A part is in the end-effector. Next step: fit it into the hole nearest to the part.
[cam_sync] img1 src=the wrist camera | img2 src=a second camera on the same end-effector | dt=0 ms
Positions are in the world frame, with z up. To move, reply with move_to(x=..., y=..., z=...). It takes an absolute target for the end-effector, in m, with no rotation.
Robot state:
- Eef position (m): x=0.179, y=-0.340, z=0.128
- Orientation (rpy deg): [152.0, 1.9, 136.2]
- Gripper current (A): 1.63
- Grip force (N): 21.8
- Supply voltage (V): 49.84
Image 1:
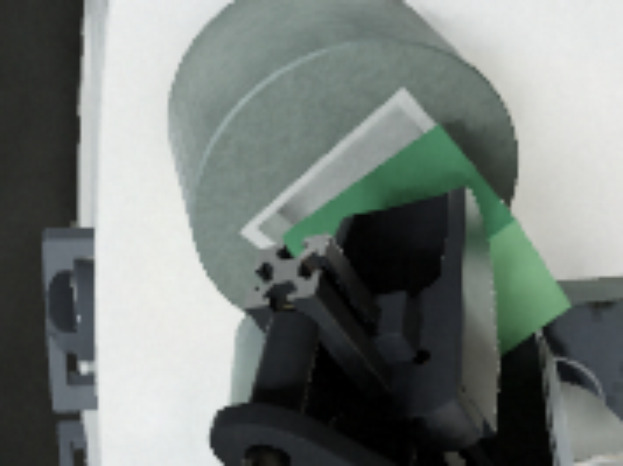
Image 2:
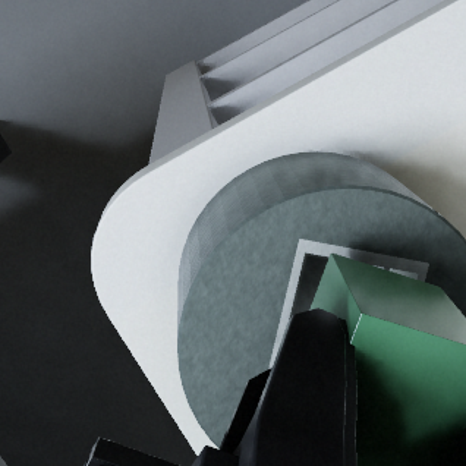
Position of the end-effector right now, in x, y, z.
x=0.179, y=-0.340, z=0.128
